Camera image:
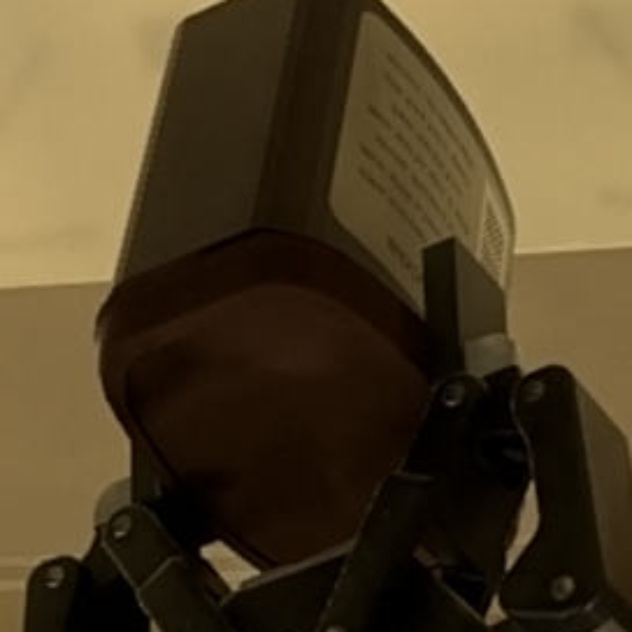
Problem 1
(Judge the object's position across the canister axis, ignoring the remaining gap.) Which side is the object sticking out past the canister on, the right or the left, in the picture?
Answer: right

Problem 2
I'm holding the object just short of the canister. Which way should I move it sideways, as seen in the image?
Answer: Left.

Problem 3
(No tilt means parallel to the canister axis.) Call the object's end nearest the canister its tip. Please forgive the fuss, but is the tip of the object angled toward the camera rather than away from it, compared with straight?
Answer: Yes

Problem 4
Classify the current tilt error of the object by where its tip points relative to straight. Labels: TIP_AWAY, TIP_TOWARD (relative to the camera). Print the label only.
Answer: TIP_TOWARD

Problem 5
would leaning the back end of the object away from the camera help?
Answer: no

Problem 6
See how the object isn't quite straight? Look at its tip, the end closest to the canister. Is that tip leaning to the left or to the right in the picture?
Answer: Left

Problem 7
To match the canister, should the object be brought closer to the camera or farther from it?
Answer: Farther
